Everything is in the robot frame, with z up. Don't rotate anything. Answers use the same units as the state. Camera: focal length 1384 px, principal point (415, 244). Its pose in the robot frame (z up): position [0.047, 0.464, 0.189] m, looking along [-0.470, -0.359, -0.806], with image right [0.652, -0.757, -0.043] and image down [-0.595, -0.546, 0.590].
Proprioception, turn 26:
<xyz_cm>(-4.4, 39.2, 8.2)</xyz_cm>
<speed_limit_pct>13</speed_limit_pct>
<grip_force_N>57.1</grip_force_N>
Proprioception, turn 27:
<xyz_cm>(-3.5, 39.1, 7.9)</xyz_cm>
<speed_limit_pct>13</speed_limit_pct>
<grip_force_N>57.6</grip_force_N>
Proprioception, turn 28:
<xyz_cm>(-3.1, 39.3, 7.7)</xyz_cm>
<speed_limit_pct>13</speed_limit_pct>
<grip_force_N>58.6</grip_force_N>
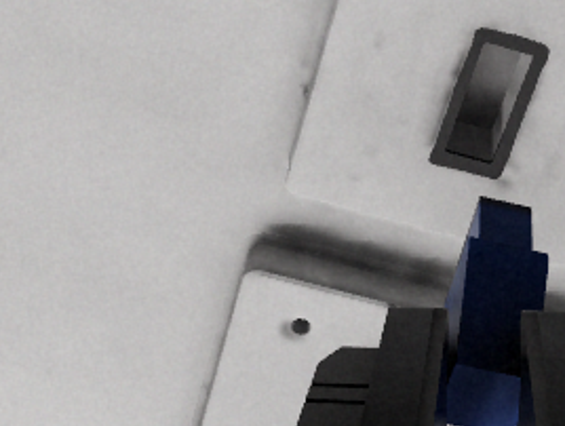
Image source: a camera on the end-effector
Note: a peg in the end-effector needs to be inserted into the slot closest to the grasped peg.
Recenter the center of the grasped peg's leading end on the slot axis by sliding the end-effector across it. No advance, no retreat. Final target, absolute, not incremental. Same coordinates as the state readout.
(-2.9, 39.5, 7.7)

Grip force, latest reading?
58.6 N
